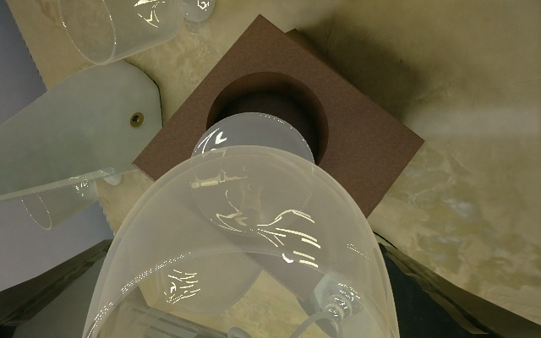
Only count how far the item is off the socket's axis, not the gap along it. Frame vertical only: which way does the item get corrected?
Toward the top
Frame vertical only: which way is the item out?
Toward the bottom
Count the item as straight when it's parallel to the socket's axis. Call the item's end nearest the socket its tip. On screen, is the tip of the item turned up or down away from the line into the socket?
up
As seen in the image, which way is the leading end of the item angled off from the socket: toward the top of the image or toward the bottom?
top
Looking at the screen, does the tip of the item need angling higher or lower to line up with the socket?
Lower
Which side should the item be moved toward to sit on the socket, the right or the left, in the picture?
right
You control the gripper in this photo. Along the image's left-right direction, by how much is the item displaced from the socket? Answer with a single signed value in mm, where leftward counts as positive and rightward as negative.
+9 mm
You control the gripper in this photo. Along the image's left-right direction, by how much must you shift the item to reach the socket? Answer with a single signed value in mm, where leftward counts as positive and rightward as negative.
-9 mm
